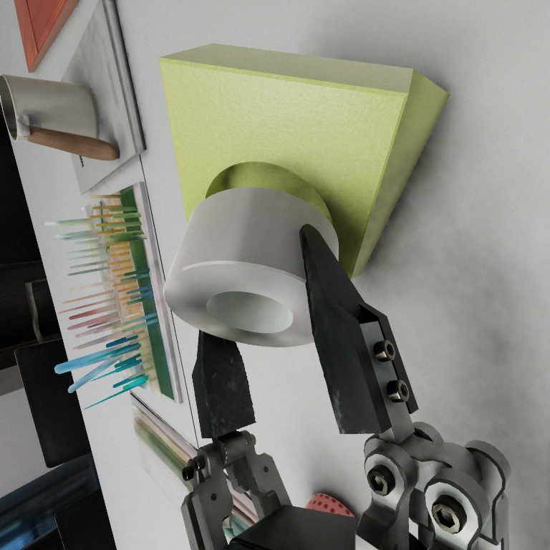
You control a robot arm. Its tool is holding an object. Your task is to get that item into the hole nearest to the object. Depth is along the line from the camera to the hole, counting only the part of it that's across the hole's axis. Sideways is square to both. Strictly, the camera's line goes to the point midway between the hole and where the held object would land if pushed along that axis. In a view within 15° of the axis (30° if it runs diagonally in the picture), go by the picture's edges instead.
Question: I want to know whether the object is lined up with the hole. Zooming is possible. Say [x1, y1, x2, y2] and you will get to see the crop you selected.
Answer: [100, 60, 410, 370]
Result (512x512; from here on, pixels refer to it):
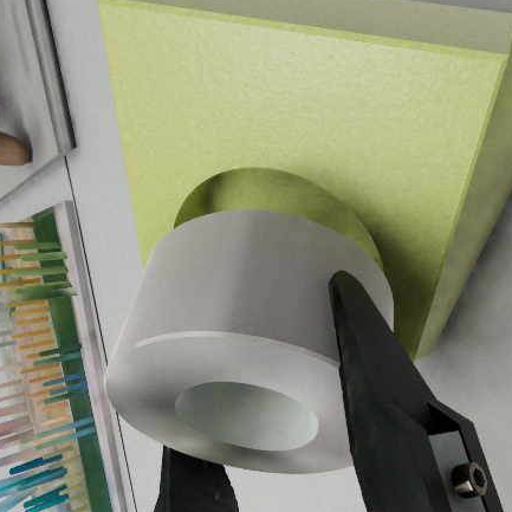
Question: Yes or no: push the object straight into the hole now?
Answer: No. Tilt the object's rear end 17° left and 6° to the near side, pivoting on its leading end. Shift the object 3 mm left and 5 mm to the far side. Then slide it straight in.
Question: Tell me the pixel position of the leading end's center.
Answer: (268, 306)
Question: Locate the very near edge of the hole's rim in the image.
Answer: (329, 192)
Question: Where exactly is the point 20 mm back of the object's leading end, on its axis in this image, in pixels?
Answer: (255, 371)
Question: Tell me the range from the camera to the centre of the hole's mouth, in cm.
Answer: 14.7 cm
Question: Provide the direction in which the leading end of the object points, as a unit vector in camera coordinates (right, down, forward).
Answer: [0.12, -0.82, 0.55]
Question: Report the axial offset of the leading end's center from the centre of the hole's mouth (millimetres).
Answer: 15 mm
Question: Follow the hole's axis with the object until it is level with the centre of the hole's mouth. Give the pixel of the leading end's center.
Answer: (288, 274)
